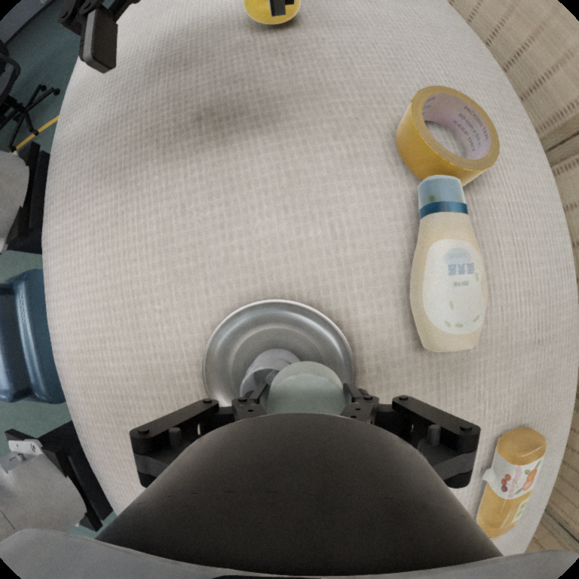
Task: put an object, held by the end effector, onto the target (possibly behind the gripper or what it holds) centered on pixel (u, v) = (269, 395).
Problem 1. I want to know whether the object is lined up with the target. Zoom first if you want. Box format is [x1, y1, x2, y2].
[190, 290, 400, 500]
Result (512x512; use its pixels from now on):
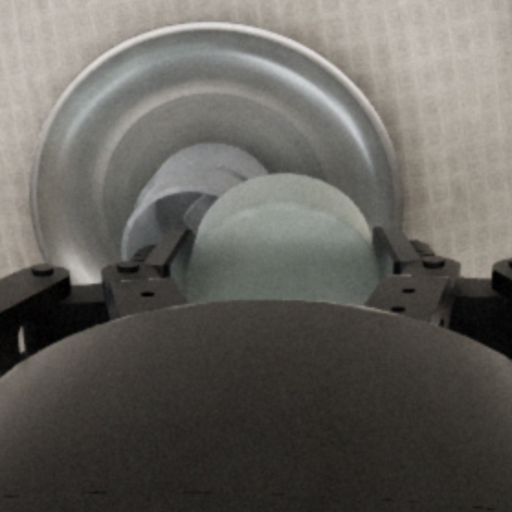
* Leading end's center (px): x=283, y=254
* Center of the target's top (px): x=193, y=256
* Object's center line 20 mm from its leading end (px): x=283, y=289
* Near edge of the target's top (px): x=207, y=186
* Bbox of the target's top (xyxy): [121, 186, 267, 320]
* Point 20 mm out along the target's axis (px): x=183, y=282
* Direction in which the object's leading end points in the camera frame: [0.06, -0.10, 0.99]
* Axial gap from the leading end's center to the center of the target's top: 4 mm
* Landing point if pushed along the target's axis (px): x=283, y=249
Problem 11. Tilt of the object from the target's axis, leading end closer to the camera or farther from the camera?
Closer
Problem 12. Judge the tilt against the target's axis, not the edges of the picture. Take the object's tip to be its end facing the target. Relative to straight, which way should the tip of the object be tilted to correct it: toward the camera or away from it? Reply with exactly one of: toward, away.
away
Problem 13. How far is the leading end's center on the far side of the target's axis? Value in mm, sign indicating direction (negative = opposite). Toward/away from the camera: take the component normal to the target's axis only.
-8
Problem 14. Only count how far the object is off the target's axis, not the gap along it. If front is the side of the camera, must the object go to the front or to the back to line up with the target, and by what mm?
To the back, 8 mm.
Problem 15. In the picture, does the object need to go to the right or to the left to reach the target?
It needs to go to the left.
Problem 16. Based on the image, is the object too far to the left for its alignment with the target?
No
